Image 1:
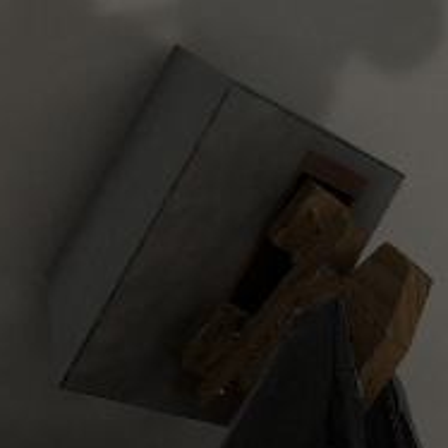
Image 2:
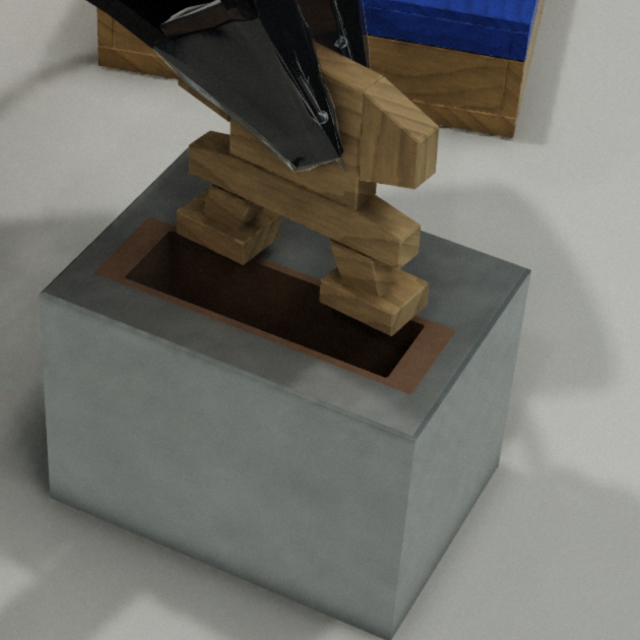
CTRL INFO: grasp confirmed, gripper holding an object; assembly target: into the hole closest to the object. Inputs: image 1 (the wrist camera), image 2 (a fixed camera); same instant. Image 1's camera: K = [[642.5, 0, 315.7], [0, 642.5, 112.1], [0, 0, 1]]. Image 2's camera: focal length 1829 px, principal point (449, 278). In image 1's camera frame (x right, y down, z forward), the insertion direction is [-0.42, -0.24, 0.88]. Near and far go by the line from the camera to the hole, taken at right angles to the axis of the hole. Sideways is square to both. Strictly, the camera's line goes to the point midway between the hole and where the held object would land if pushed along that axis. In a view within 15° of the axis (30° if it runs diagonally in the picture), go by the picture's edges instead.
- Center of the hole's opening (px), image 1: (272, 282)
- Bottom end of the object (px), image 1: (258, 275)
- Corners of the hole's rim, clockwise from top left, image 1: (302, 171), (353, 197), (245, 388), (187, 372)
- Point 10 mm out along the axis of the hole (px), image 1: (290, 305)
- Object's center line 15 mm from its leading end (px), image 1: (282, 313)
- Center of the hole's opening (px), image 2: (274, 301)
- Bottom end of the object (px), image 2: (299, 268)
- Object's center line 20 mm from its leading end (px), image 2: (302, 173)
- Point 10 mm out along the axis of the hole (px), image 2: (276, 256)
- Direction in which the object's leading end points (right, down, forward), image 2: [-0.07, 0.78, 0.62]
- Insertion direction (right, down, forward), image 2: [-0.10, 0.76, 0.64]
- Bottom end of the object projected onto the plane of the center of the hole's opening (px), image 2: (298, 284)
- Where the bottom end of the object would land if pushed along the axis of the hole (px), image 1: (253, 268)

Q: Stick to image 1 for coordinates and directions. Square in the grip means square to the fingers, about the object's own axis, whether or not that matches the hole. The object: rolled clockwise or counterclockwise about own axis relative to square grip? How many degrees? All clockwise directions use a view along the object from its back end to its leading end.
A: Counterclockwise, 1°

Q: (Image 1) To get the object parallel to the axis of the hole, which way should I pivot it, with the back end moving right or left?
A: Right

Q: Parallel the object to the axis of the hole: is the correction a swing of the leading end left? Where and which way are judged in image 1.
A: Yes

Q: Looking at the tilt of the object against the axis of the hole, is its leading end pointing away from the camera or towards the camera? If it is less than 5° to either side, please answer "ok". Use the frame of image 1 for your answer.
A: ok

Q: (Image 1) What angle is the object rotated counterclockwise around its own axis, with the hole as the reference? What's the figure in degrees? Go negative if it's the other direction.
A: -9

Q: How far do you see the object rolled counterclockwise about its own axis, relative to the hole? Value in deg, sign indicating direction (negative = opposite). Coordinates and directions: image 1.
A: -9

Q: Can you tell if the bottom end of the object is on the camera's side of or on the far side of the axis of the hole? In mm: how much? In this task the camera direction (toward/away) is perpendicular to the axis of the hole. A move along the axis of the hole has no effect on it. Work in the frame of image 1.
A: Camera's side, 6 mm

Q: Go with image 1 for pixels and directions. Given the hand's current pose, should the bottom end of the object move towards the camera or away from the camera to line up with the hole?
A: Away

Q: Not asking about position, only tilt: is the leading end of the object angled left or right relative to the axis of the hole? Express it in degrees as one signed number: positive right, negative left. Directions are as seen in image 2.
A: 2

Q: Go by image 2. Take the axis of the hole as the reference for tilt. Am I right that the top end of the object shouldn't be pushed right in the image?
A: No
